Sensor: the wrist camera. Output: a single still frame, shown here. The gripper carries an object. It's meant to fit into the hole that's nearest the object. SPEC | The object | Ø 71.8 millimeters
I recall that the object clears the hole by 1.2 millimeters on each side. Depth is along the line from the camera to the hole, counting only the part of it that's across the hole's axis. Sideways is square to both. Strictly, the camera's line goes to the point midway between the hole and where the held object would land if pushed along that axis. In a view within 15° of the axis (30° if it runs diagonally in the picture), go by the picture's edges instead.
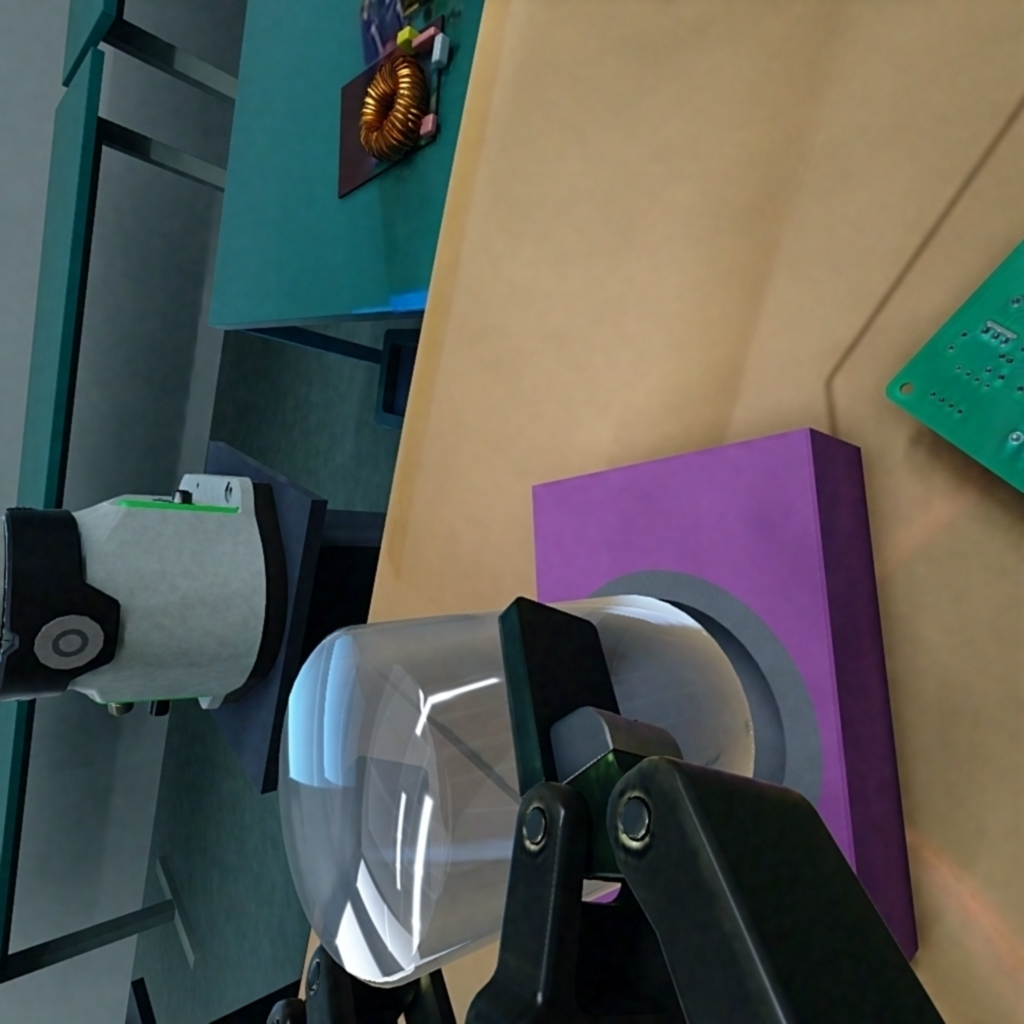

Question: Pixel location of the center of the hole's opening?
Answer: [661, 722]

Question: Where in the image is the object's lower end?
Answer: [635, 719]

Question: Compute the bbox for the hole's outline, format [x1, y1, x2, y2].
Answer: [568, 599, 785, 857]

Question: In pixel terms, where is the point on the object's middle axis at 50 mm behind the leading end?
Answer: [511, 751]

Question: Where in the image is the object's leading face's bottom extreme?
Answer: [681, 855]

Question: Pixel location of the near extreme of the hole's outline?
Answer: [771, 688]

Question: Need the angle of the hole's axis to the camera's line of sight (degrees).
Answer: 35 deg

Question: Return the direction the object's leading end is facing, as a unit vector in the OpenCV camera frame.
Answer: [0.72, 0.08, 0.69]

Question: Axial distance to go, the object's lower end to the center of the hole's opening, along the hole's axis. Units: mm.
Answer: 11.7 mm

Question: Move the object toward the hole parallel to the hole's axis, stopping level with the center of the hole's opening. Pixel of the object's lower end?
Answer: [657, 712]

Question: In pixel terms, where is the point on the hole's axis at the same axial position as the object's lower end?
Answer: [638, 730]

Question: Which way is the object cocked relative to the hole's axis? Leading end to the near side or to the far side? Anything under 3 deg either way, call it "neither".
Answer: neither

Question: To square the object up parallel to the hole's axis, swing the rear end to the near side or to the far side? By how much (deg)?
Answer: Far side, 1 deg

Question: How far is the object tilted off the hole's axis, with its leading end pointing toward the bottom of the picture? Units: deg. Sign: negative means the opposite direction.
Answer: +1
